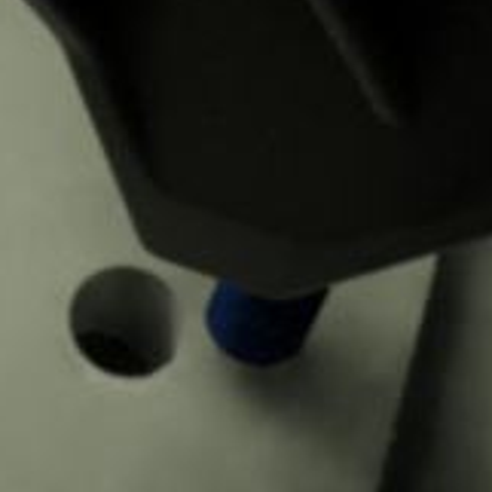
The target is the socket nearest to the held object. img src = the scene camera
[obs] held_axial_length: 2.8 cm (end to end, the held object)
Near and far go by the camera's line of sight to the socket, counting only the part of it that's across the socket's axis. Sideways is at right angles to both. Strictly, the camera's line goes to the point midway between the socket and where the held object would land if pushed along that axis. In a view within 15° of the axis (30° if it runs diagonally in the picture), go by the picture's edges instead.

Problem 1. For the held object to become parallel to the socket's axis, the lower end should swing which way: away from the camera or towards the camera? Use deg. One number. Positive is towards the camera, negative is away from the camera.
-7

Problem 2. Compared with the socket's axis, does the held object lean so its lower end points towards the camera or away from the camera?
towards

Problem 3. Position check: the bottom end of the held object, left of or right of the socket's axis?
right

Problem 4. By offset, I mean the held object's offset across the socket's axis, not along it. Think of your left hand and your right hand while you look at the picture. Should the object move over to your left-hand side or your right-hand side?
It should move over to the left-hand side.
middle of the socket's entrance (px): (128, 321)
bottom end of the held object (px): (256, 321)
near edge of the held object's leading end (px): (235, 361)
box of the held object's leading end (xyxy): [205, 275, 307, 368]
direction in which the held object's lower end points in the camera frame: [-0.24, 0.38, 0.90]
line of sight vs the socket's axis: 24°
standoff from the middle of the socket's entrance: 2.7 mm
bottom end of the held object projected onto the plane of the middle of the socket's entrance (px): (248, 334)
